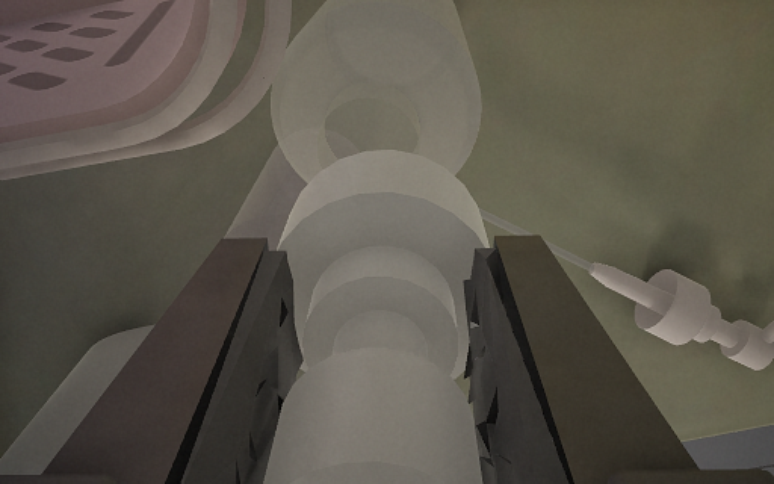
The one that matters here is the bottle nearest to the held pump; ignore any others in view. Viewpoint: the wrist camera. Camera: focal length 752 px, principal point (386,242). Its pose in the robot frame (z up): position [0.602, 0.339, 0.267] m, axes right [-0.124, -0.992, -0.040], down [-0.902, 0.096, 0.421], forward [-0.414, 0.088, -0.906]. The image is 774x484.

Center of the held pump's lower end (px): (385,244)
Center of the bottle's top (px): (372,127)
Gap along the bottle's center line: 60.5 mm
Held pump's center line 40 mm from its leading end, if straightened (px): (364,463)
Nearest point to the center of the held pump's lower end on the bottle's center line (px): (345,262)
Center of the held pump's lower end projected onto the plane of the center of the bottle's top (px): (398,114)

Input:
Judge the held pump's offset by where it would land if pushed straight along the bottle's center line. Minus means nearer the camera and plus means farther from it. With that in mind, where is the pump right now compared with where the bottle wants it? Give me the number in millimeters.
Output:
-3.4 mm

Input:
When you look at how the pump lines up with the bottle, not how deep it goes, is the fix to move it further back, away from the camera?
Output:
Yes

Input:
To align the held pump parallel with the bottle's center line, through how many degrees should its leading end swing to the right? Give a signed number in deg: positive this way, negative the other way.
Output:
0.8

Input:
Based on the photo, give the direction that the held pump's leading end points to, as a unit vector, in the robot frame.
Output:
[0.01, 0.01, -1.00]

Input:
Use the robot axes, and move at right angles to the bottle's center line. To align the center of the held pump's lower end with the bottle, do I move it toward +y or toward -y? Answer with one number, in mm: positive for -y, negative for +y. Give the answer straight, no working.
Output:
-5.5

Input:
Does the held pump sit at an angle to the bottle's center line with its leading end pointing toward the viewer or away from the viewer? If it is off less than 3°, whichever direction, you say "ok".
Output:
ok

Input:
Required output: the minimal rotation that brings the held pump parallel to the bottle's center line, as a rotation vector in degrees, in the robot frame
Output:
[-1, 0, 0]
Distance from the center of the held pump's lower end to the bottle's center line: 5.8 mm
